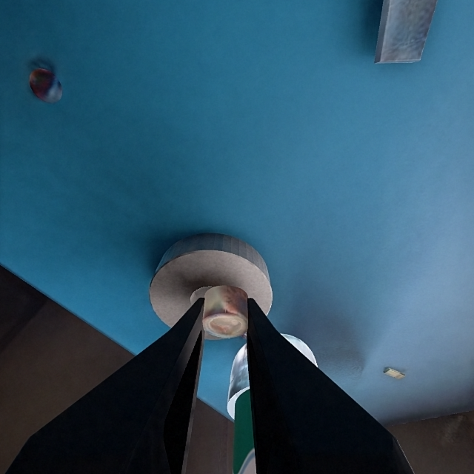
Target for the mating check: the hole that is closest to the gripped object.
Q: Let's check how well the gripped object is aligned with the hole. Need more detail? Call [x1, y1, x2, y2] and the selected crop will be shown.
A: [180, 240, 290, 350]
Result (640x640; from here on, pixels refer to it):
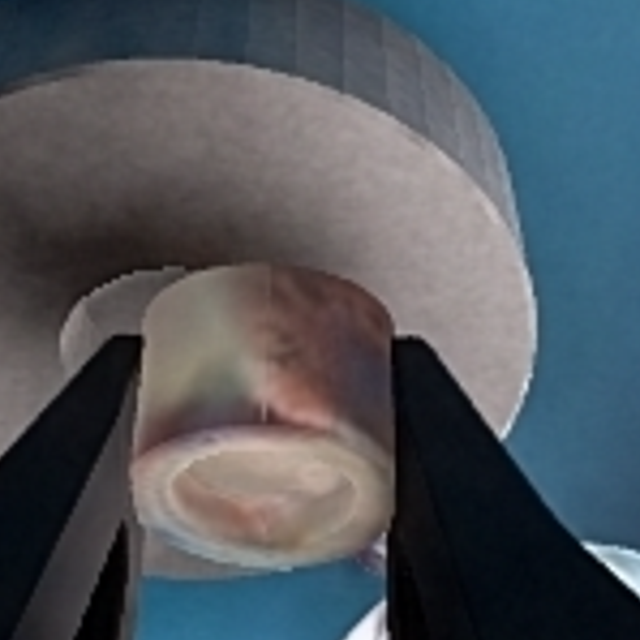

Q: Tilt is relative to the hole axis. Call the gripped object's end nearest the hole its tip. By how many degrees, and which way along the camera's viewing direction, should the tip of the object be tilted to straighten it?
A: 13° away from the camera

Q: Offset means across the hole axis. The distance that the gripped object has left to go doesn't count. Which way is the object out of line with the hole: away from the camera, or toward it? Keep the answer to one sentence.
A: It is out of line toward the camera.

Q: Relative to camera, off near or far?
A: Near
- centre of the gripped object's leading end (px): [269, 334]
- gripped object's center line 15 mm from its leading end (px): [261, 503]
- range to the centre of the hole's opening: 12.8 cm
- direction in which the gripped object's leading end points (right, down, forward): [0.01, -0.69, 0.73]
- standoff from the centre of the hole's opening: 6 mm
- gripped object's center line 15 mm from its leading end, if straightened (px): [263, 478]
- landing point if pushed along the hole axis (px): [271, 289]
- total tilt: 13°
